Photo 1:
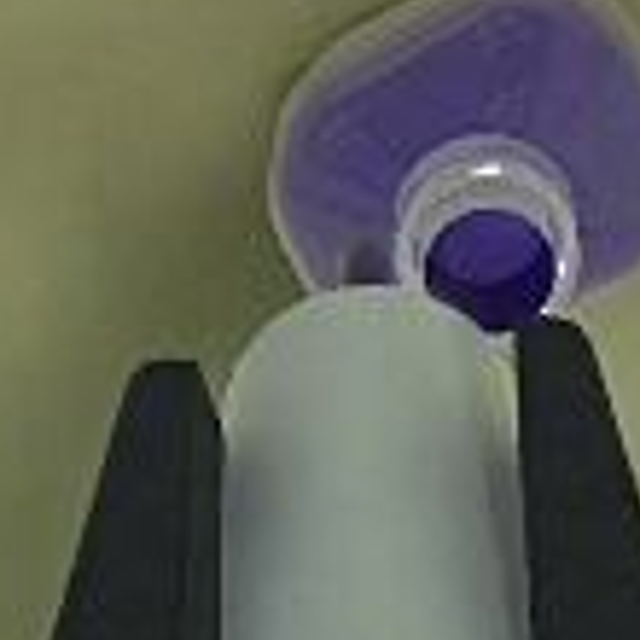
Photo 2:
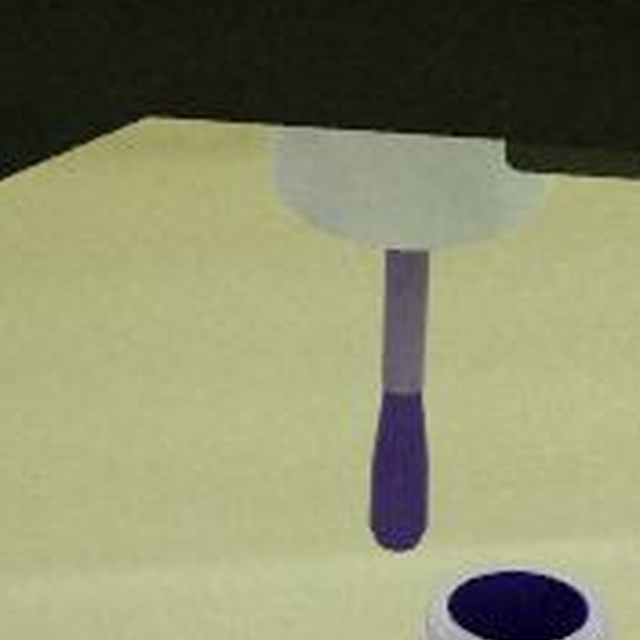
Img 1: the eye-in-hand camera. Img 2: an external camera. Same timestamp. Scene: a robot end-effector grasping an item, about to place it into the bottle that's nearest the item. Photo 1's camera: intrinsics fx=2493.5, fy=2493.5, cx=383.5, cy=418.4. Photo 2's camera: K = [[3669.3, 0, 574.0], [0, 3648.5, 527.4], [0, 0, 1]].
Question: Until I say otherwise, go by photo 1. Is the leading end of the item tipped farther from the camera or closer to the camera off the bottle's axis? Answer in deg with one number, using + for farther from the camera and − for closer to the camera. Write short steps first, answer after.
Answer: If it were straight, the item would be seen about 16° from end-on
It's seen about 21° from end-on
Its rear end leans 21 - 16 = 5° farther from the camera, so its leading end points closer to the camera
So: -5

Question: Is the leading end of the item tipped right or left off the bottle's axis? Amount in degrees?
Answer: 1° left

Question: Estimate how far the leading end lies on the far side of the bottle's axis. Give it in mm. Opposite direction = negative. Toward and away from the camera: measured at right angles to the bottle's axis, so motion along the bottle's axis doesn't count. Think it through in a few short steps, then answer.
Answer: Photo 1: leading end at [368, 253], bottle at [490, 272]
Photo 2: leading end at [397, 540], bottle at [518, 606]
Let g be the gap along the axis, d the offset away from photo 1's camera, and s the offset to the right in photo 1
s ≈ -8.4 mm
In photo 1 it looks -2.4 mm out along the axis: 0.29 g + 0.96 d + 0.08 s = -2.4
In photo 2 it looks 3.9 mm out along the axis: 0.84 g - 0.54 d - 0.04 s = 3.9
Solving: g = 2.6 mm, d = -2.6 mm
So: -2.6

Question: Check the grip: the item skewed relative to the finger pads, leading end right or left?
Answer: left
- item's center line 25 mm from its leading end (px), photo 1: [371, 402]
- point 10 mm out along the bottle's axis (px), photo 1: [495, 315]
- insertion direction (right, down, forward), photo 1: [0.00, -0.34, 0.94]
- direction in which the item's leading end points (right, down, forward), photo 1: [-0.01, -0.41, 0.91]
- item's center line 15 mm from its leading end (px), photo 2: [404, 350]
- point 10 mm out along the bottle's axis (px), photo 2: [525, 475]
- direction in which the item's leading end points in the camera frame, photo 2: [-0.06, 0.81, 0.59]
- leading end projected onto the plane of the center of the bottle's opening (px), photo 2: [396, 573]
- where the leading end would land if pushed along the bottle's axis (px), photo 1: [368, 243]

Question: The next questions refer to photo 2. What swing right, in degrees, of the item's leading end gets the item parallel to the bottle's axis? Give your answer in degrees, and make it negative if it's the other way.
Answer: 0
